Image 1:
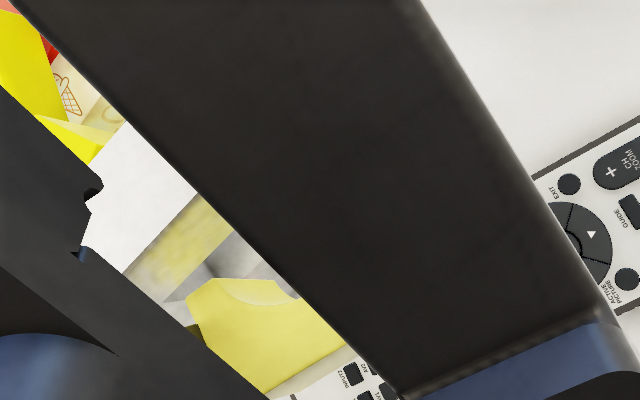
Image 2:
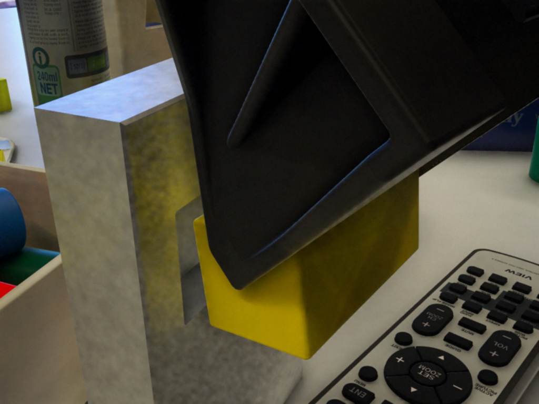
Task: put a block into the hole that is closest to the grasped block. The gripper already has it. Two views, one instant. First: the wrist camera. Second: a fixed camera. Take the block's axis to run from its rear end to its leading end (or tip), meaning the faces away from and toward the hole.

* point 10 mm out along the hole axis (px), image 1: x=302, y=247
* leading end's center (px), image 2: x=272, y=225
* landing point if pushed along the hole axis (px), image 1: x=285, y=212
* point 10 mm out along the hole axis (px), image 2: x=275, y=225
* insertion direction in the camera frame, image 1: [-0.62, -0.73, 0.29]
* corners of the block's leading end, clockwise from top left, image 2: x=189, y=220, x=326, y=141, x=332, y=229, x=208, y=325
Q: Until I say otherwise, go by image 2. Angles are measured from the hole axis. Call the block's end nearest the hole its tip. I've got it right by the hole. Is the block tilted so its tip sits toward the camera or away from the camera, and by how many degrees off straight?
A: Tip away from the camera, 11.7°
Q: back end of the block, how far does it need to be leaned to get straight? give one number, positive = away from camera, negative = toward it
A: +11.7°
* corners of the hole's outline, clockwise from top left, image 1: x=342, y=118, x=384, y=139, x=228, y=294, x=161, y=303
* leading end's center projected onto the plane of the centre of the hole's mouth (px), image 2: x=246, y=219
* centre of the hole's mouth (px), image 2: x=242, y=218
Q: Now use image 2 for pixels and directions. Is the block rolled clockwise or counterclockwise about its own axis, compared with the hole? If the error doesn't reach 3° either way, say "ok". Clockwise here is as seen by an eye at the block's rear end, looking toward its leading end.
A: ok
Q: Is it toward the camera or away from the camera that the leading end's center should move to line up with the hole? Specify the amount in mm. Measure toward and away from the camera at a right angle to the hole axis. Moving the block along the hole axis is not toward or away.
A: toward, 2.3 mm
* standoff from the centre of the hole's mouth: 8.2 mm
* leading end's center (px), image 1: x=305, y=237
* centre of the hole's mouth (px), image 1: x=277, y=217
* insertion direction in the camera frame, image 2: [-0.89, -0.19, 0.41]
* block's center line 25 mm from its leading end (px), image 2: x=351, y=245
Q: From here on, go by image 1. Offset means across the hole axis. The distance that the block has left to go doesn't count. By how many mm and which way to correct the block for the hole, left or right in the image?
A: 2.2 mm left
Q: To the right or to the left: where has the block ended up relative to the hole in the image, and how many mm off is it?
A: To the right, 2.2 mm
